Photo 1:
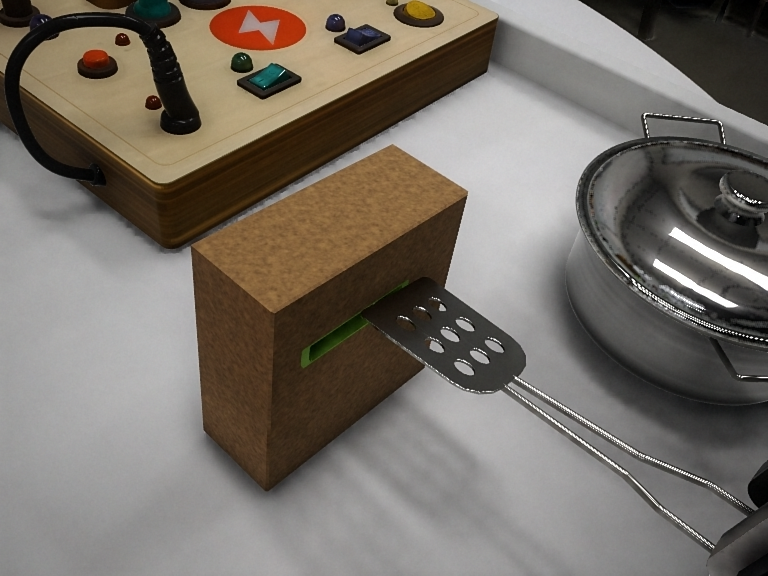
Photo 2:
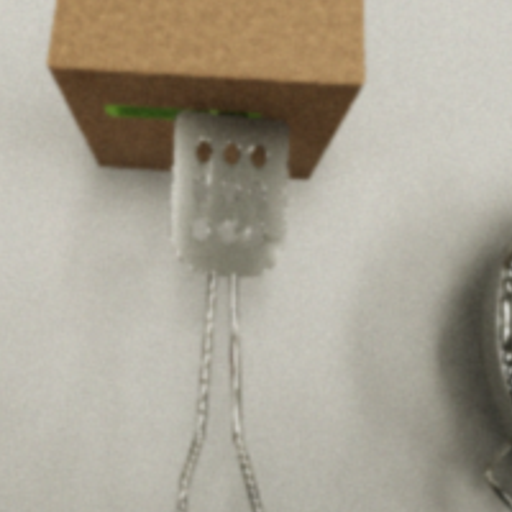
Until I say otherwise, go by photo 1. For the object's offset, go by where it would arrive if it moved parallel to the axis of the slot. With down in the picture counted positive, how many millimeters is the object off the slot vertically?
-10.9 mm
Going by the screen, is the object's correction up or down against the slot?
The correction is down on the screen.
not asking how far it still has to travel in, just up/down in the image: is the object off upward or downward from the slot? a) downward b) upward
b
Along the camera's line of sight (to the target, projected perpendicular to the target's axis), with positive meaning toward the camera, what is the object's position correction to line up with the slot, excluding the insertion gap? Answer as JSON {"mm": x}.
{"mm": 5.3}
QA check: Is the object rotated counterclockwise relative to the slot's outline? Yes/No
No
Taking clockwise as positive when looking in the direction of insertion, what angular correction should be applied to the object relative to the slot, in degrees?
-8°
